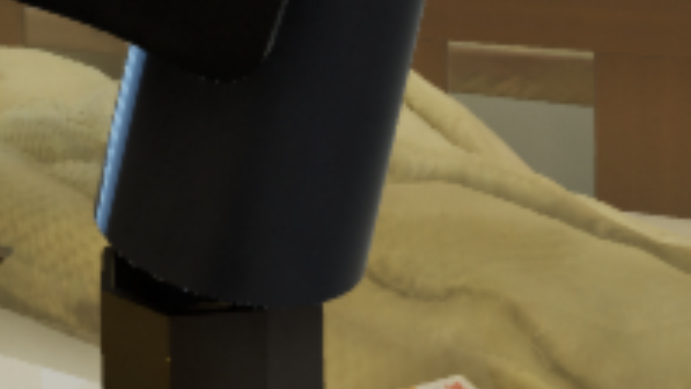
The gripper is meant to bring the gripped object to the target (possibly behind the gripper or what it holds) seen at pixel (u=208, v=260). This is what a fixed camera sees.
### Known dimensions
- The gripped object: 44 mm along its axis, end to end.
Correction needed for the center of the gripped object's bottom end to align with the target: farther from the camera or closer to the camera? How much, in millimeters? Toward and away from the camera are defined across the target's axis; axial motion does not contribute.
farther, 1.0 mm

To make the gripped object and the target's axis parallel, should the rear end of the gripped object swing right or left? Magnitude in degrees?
left, 13°

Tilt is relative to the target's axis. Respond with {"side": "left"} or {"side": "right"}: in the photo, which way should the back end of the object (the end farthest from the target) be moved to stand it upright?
{"side": "left"}

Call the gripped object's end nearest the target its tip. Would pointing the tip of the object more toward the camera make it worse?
No
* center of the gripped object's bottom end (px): (229, 229)
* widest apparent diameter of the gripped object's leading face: 280 px
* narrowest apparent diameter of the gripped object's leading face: 127 px
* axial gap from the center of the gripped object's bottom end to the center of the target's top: 4.2 mm
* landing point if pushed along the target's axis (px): (230, 263)
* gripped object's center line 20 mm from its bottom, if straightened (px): (227, 70)
